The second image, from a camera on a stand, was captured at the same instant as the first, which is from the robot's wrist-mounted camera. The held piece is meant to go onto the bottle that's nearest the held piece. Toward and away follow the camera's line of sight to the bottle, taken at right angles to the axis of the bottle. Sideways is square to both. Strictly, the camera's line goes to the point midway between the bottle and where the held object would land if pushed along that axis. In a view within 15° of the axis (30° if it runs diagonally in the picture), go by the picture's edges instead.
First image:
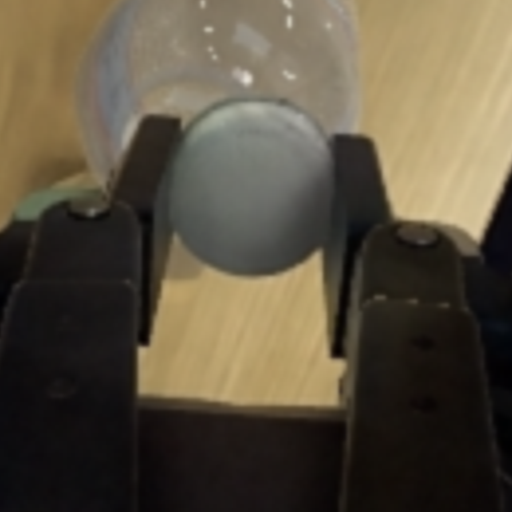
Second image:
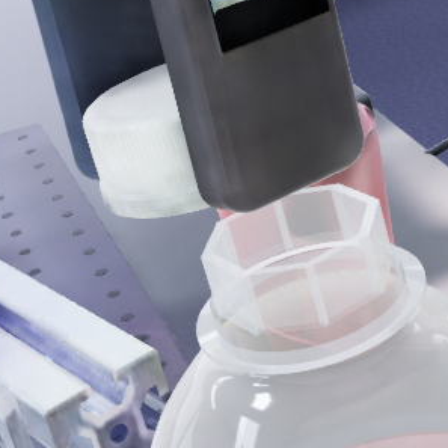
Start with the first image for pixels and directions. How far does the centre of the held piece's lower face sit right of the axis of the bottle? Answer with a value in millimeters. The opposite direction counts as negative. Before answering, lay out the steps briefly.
Leading end at (254,175), bottle at (182,161)
Gap along the axis ≈ 6.3 mm
Pushed straight on, it lands at (257,165)
Its miss has a component of 69.0 px right
Scale that way ≈ 5.67 px/mm
Offset = 69.0 / 5.67 = 12.2 mm
So: 12.2
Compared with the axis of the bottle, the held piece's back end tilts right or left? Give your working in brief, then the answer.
Leading end at (254,175)
10 mm back along its center line: (253,196)
If it were straight, that would be at (247,194)
The difference has a component of 5.6 px right
At about 6.24 px/mm, that's 5.6 / 6.24 = 0.9 mm
Its back end leans asin(0.9 / 10) = 5° that way, so its leading end points left
So: Right
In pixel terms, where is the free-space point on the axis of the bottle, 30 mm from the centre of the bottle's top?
(146,221)
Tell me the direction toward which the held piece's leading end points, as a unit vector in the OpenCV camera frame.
[-0.07, -0.31, 0.95]
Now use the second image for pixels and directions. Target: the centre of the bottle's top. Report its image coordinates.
(290,228)
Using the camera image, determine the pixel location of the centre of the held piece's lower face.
(211,168)
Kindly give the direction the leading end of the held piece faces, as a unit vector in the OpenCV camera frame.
[0.26, 0.92, 0.30]
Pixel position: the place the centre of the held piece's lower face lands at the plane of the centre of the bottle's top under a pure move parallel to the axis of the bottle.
(224,210)
